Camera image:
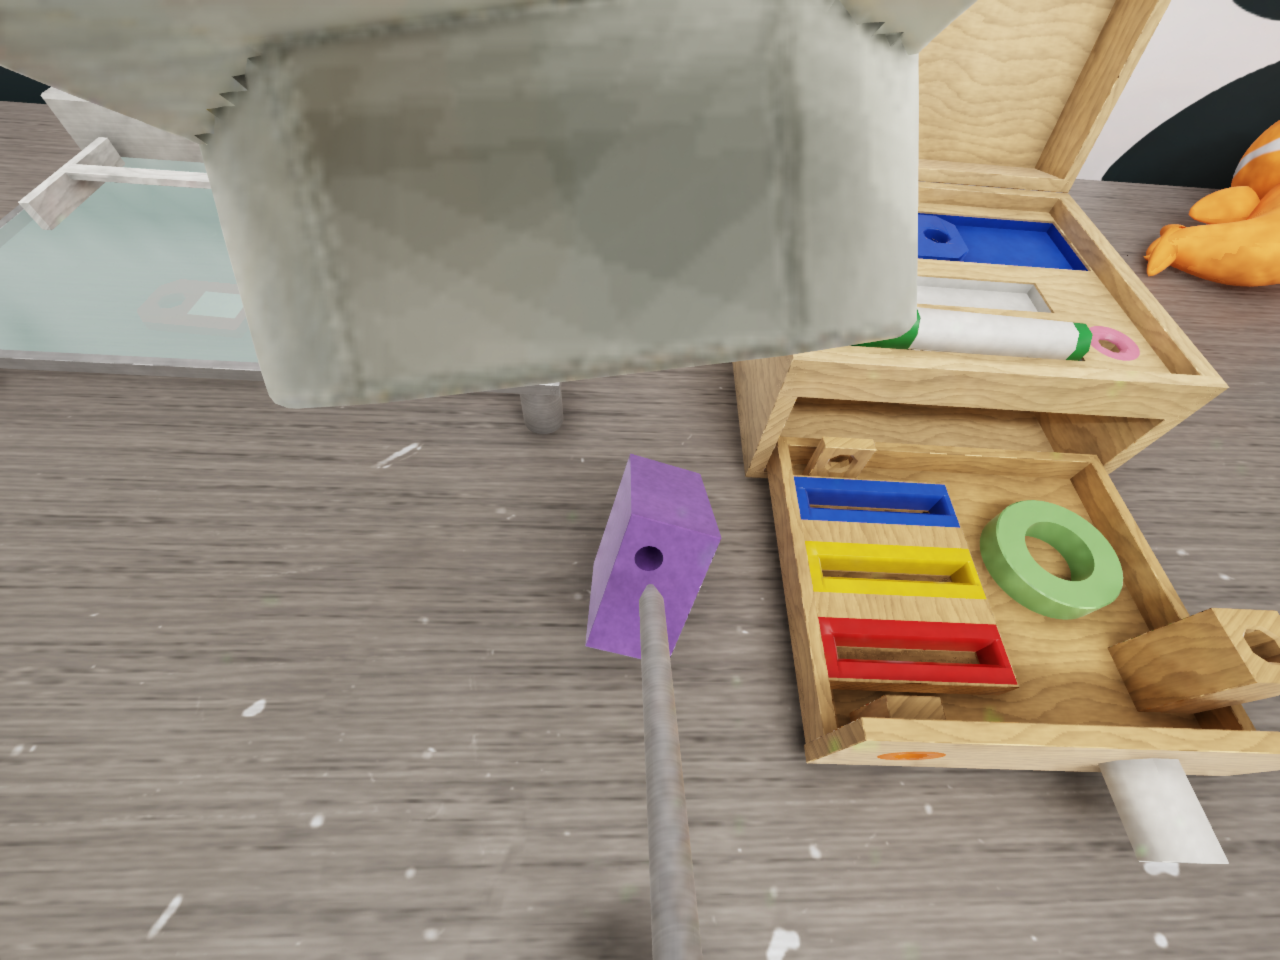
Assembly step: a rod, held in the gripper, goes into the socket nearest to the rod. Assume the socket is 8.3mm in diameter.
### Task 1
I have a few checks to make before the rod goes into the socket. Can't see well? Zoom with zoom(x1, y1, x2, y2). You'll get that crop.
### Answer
zoom(540, 480, 740, 680)
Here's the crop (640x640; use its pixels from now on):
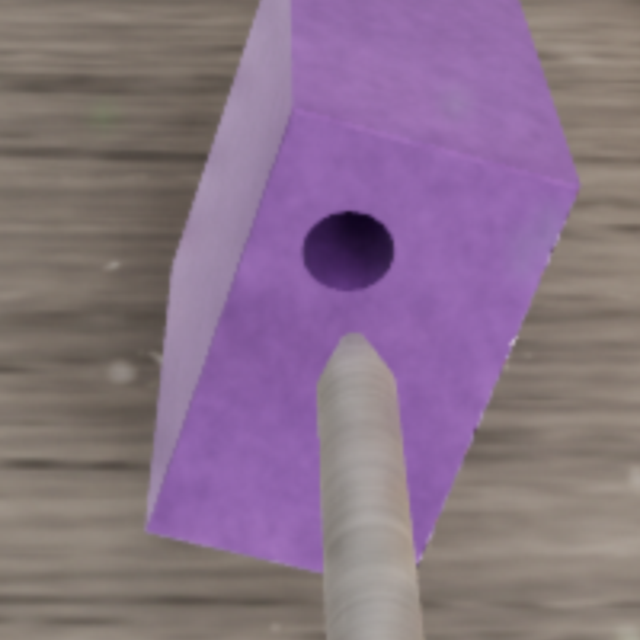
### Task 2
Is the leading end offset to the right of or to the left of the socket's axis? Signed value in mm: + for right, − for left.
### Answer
-0.2
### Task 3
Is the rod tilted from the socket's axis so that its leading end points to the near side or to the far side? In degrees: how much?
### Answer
0°
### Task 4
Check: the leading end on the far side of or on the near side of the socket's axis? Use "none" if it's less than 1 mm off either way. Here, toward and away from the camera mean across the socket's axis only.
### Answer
near side
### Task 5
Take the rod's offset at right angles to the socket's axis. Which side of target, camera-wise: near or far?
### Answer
Near.
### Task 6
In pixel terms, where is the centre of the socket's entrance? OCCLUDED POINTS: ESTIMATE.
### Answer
(348, 251)
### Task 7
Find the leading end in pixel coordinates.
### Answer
(353, 342)
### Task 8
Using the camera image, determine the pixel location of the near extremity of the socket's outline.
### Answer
(345, 211)
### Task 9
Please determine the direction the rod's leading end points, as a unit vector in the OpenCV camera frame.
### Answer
[-0.03, -0.40, 0.92]
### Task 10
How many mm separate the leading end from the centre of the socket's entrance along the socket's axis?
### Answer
18.8 mm
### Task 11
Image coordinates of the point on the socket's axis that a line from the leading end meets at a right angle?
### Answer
(357, 377)
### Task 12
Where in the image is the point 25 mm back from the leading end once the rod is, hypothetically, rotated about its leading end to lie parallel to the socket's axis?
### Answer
(369, 564)
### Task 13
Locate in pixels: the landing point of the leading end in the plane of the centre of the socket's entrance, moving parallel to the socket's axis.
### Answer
(344, 219)
